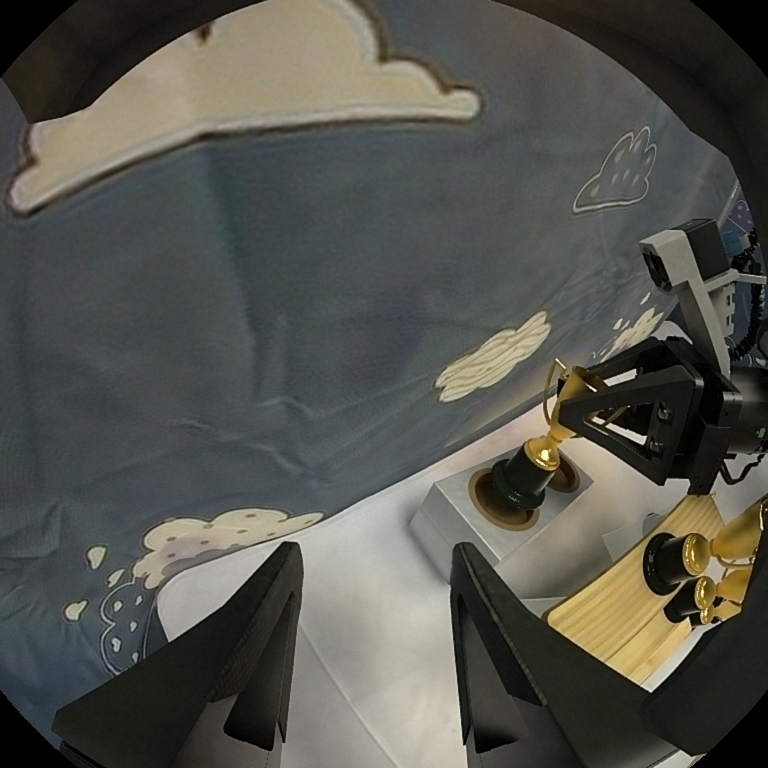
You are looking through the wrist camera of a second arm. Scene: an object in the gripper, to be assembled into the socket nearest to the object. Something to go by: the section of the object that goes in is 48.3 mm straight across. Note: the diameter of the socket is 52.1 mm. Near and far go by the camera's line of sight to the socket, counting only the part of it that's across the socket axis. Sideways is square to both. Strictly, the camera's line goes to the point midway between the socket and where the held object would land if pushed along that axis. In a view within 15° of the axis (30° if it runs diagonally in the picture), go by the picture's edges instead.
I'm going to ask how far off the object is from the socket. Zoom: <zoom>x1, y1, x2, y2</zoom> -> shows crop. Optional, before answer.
<zoom>390, 380, 600, 590</zoom>
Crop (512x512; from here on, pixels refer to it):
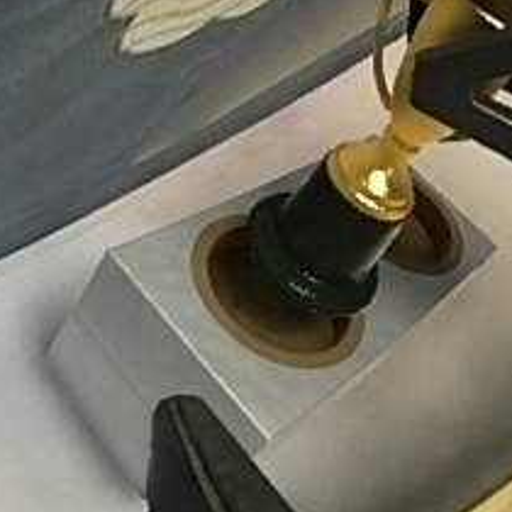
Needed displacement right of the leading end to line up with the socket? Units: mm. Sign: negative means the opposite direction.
-1.8
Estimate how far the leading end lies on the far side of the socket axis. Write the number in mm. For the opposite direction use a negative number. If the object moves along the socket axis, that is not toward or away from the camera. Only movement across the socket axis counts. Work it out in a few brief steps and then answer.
Leading end at (313, 253), socket at (281, 286)
Gap along the axis ≈ 14.7 mm
Pushed straight in, it lands at (290, 283)
Its miss has a component of 7.7 px away from the camera
Scale that way ≈ 2.02 px/mm
Offset = 7.7 / 2.02 = 3.8 mm
Final answer: +3.8
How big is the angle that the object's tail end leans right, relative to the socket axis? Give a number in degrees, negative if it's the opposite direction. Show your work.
Leading end at (313, 253)
50 mm back along its center line: (404, 135)
If it were straight, that would be at (398, 131)
The difference has a component of 7.4 px right
At about 3.54 px/mm, that's 7.4 / 3.54 = 2.1 mm
Its tail end leans asin(2.1 / 50) = 2° that way, so its leading end points left
Final answer: +2
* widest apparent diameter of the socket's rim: 161 px
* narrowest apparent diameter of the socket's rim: 106 px
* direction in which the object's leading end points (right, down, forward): [-0.29, 0.80, 0.53]
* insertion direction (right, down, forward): [-0.26, 0.82, 0.52]
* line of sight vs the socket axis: 51°
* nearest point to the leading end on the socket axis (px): (304, 256)
